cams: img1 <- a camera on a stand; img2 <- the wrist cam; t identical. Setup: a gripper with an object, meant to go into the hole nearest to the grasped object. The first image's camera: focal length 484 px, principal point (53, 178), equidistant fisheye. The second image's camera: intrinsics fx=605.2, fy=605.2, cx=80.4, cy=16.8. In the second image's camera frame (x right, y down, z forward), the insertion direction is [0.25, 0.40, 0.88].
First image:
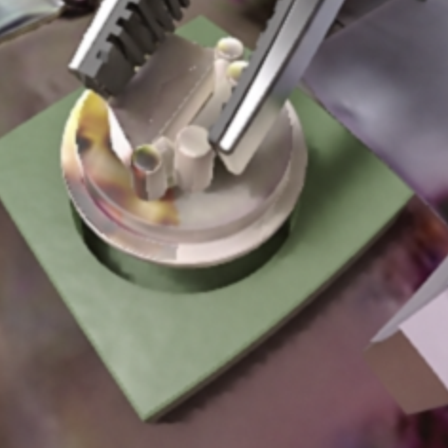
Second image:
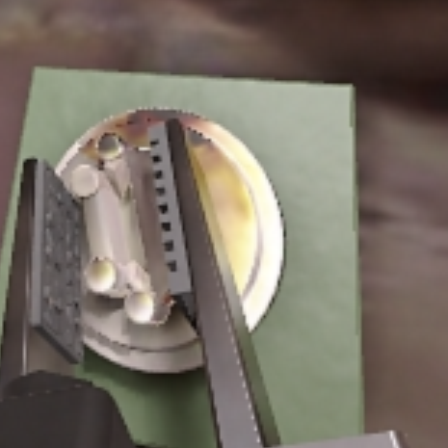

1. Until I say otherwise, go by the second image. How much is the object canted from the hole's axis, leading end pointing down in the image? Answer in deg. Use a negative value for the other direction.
1
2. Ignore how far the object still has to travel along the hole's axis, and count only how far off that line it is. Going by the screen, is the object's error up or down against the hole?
The error is down on the screen.
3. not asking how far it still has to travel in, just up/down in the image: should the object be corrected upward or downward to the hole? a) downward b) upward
b
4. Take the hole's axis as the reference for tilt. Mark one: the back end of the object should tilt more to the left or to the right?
right
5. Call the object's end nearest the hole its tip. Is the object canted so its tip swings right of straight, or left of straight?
Right
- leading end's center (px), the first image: (184, 150)
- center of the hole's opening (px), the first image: (184, 180)
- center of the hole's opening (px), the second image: (161, 231)
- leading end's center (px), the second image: (155, 230)
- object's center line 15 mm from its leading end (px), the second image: (141, 224)
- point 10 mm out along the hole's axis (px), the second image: (156, 228)
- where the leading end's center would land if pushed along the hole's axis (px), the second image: (162, 234)
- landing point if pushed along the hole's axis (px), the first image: (185, 177)
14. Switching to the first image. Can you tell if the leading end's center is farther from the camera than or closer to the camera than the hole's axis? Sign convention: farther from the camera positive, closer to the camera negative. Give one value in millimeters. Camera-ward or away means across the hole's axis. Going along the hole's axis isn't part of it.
0.9
